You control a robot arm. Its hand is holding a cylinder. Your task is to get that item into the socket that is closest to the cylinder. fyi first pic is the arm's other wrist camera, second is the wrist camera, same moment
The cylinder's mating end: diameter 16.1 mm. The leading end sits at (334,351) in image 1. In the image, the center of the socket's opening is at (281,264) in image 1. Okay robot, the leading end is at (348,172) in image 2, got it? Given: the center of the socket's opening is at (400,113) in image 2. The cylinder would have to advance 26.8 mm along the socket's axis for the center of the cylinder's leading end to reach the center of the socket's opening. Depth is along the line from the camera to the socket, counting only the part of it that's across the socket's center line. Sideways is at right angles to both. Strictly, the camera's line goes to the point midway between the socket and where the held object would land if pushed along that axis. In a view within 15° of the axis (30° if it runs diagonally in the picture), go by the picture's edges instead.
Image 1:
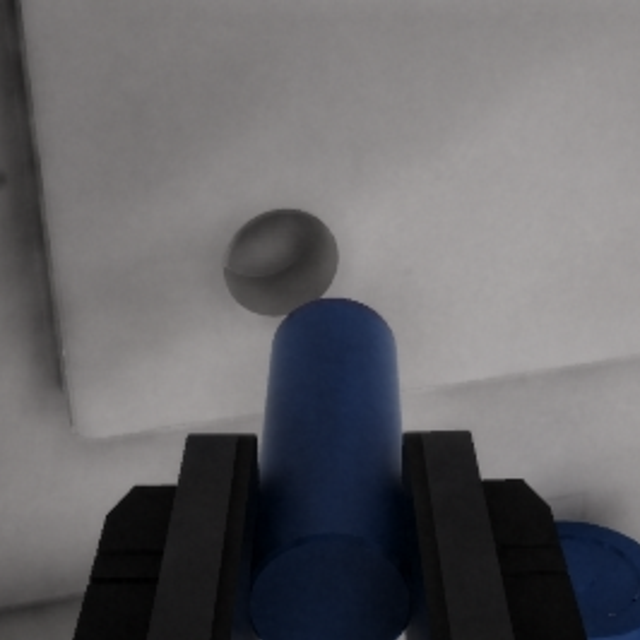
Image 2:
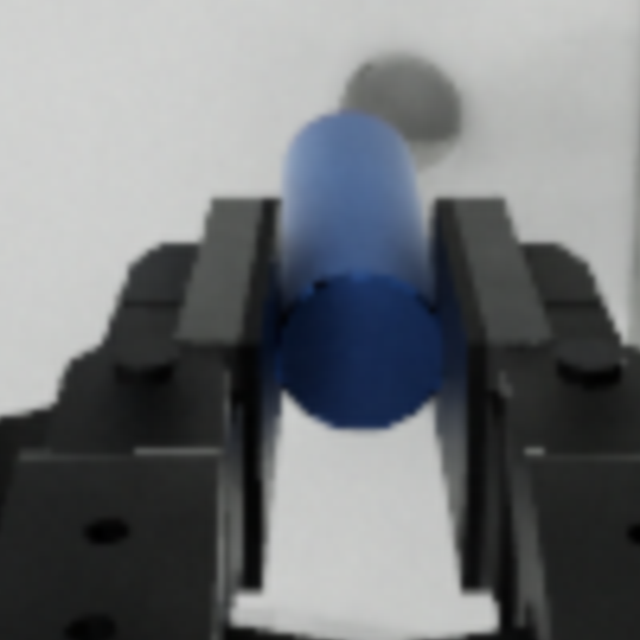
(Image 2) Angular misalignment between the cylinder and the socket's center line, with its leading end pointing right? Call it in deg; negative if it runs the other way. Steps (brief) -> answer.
Leading end at (348,172)
50 mm back along its center line: (354,354)
If it were straight, that would be at (211,338)
The difference has a component of 138.1 px right
At about 10.51 px/mm, that's 138.1 / 10.51 = 13.1 mm
Its rear end leans asin(13.1 / 50) = 15° that way, so its leading end points left
Final answer: -15
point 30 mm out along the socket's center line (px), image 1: (337,362)
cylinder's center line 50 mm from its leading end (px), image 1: (336,601)
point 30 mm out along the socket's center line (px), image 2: (344,182)
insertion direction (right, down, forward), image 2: [0.29, -0.27, 0.92]
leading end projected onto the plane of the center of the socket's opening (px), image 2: (397,112)
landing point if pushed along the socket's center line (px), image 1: (284,265)
